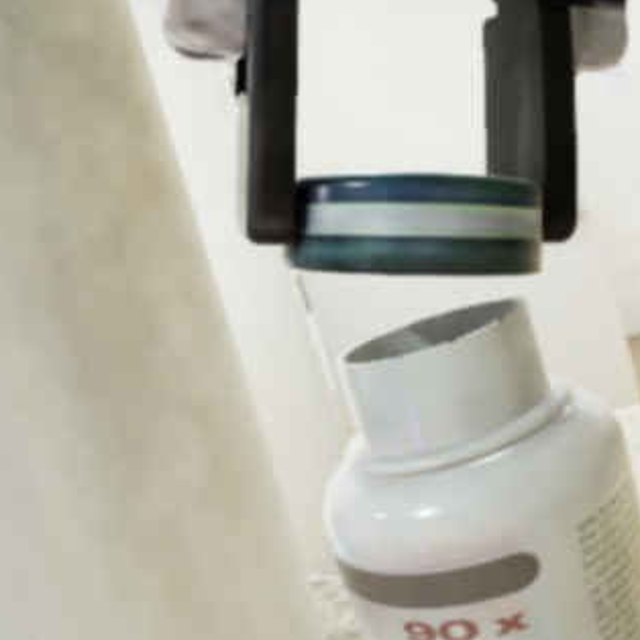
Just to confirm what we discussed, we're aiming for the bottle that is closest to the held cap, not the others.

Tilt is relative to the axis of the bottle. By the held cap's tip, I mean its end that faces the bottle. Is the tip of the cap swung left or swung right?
It's swung left.
